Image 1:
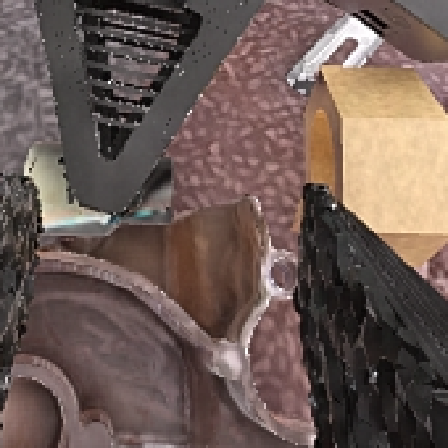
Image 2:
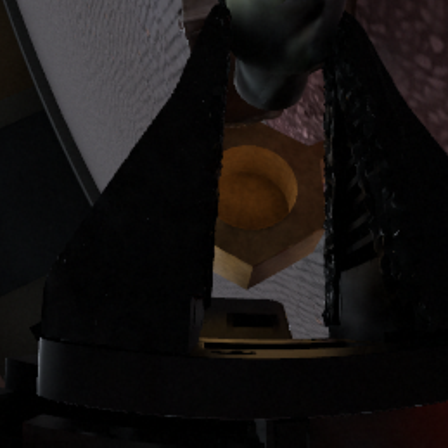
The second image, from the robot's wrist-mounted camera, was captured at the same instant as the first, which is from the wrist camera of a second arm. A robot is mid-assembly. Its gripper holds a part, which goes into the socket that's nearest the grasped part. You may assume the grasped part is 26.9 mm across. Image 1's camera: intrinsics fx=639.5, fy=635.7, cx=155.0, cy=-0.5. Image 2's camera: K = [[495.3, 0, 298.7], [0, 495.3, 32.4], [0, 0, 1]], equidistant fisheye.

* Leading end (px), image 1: (173, 190)
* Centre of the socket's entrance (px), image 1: (321, 162)
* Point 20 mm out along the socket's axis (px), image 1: (253, 160)
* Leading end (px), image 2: (270, 83)
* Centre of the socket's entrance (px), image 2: (250, 185)
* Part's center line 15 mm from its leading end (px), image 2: (276, 45)
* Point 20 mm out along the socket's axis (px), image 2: (255, 156)
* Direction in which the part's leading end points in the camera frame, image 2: [-0.15, 0.70, 0.70]
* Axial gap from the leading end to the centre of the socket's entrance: 43.5 mm
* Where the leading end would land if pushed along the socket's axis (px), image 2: (256, 161)
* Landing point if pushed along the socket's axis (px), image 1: (319, 194)

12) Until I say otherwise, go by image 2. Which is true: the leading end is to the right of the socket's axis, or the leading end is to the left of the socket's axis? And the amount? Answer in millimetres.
0.6 mm right

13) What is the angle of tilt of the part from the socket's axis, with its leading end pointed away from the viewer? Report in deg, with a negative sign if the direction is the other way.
-1

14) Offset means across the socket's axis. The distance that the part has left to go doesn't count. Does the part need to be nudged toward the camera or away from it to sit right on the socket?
Toward it

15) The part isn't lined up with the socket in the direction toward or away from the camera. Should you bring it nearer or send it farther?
Nearer
